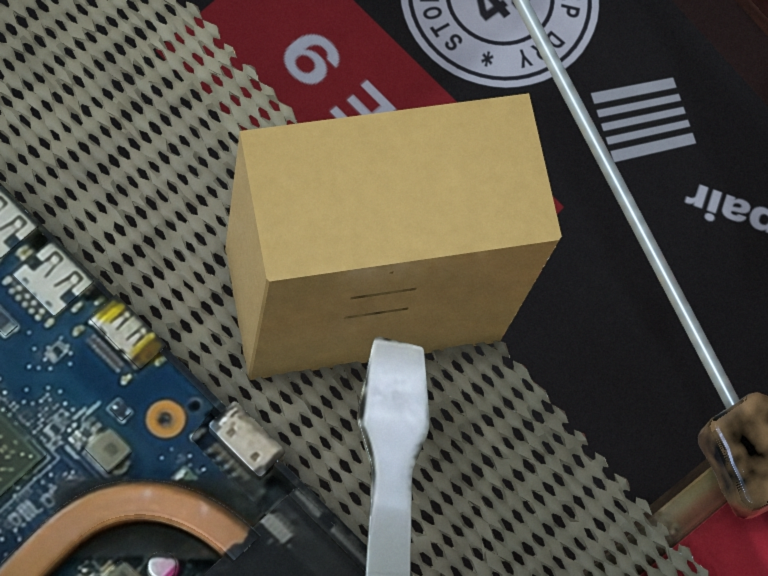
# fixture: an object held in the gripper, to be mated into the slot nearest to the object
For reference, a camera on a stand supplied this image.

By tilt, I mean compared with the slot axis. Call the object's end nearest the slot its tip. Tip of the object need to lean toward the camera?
Yes

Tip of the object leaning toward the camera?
No

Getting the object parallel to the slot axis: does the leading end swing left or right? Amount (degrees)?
Left, 12.8°

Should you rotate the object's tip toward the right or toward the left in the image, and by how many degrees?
Toward the left, 12.8°

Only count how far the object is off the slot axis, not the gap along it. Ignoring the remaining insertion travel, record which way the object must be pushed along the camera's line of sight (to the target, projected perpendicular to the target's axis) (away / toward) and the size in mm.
Away, 3 mm

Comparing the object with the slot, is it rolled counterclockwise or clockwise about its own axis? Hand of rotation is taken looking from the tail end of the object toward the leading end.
Clockwise

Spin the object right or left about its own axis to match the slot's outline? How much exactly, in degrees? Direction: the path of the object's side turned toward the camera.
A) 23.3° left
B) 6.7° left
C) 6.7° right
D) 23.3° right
B
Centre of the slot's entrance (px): [383, 293]
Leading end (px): [398, 338]
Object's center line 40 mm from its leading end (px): [390, 543]
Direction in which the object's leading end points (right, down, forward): [0.04, -0.94, 0.33]
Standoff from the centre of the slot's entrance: 11 mm
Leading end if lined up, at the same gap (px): [393, 344]
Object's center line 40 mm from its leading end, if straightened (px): [438, 541]
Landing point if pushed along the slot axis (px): [387, 287]
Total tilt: 13.1°
